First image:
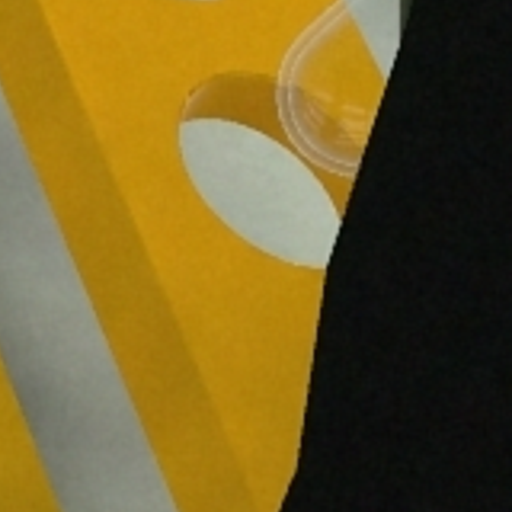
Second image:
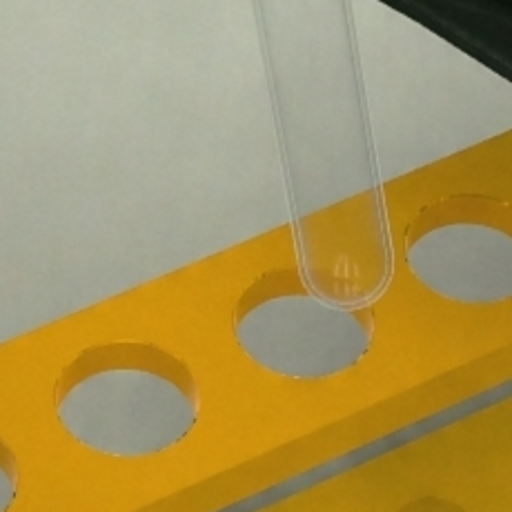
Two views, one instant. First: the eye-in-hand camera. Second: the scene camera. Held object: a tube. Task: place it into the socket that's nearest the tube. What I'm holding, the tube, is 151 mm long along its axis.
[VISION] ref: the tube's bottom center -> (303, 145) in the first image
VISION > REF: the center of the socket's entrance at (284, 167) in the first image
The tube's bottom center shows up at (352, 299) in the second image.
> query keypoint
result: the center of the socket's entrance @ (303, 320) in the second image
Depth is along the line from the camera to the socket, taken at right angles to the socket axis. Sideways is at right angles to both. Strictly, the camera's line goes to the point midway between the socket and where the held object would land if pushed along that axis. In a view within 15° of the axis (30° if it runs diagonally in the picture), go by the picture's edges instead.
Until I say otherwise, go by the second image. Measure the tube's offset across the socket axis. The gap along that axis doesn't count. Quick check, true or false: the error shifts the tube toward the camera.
True
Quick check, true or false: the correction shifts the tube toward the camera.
False
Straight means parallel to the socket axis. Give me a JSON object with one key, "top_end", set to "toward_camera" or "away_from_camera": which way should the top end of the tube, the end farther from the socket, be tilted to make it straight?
{"top_end": "toward_camera"}
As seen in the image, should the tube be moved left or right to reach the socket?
Left
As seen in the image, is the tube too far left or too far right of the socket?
Too far right
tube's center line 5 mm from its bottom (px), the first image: (342, 110)
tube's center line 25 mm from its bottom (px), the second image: (331, 173)
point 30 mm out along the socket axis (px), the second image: (315, 198)
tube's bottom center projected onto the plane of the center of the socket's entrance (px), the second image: (348, 338)
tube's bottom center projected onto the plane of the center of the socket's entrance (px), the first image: (248, 207)
